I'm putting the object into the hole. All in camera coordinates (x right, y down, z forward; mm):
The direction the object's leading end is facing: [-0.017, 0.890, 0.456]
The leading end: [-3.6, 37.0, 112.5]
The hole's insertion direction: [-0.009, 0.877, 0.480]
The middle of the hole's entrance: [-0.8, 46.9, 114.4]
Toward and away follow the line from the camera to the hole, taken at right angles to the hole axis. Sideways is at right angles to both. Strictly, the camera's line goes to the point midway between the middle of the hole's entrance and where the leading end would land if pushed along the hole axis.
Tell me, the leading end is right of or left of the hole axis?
Left
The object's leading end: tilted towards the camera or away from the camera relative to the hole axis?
Towards
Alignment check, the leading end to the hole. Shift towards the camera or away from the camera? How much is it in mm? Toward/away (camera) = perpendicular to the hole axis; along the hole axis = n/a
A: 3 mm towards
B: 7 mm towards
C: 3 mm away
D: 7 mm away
A
